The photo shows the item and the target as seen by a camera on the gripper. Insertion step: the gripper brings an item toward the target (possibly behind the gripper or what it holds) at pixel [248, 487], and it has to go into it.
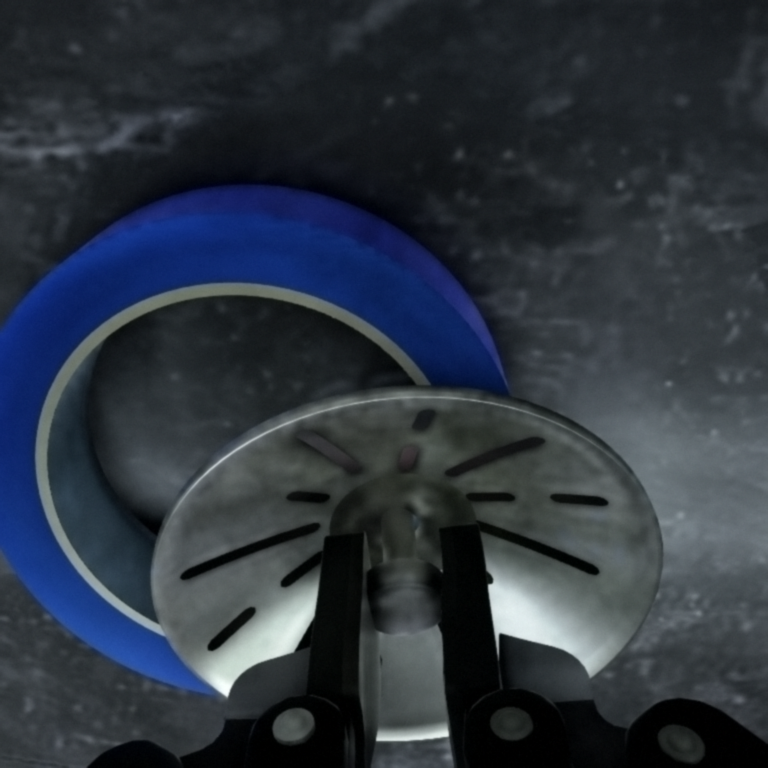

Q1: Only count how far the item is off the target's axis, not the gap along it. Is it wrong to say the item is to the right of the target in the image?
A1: No
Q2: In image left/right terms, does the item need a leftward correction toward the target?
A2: Yes
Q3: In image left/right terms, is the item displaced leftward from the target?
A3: No
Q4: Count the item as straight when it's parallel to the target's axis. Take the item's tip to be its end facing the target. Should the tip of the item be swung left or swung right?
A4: It should be swung right.
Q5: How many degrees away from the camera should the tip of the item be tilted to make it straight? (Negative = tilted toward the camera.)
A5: 12°
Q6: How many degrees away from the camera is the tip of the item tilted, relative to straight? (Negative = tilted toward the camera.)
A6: -12°
